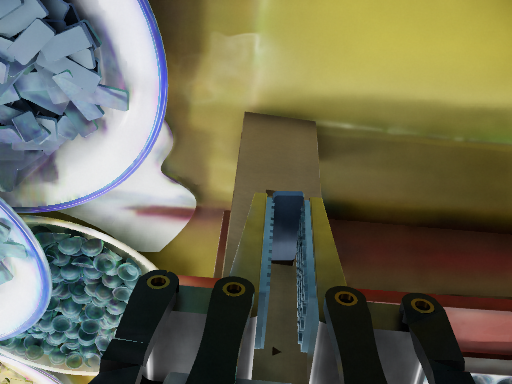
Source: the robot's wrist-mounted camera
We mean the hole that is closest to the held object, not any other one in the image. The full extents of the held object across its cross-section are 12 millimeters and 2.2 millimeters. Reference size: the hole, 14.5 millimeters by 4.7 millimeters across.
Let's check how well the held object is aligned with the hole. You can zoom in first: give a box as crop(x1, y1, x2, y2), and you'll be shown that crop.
crop(210, 170, 360, 320)
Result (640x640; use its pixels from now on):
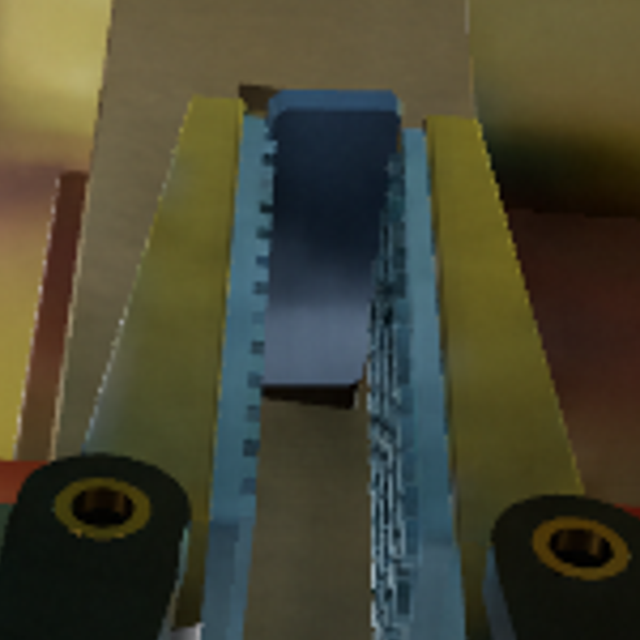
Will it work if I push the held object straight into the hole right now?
No. Swing the held object's back end 4° right, pivoting on its leading end. Twist it 7° clockwise, as seen from its back end. Move the held object 1.1 mm left and 6.7 mm to the far side. Then slide it straight in.
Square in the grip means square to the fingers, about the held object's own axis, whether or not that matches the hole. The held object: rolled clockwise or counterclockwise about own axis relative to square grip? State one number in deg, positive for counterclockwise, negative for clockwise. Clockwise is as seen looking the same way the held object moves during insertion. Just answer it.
8
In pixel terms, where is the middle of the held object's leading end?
[302, 379]
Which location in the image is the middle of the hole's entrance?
[289, 385]
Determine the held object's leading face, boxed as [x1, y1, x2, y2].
[241, 371, 362, 387]
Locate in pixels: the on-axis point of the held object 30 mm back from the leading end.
[333, 136]
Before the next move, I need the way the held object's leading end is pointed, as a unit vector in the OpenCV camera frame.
[-0.06, 0.80, 0.60]
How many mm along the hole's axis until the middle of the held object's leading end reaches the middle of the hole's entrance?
7.7 mm
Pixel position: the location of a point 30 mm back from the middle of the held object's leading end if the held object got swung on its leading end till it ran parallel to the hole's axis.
[356, 143]
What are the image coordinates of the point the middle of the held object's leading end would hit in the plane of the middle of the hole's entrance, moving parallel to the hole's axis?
[290, 434]
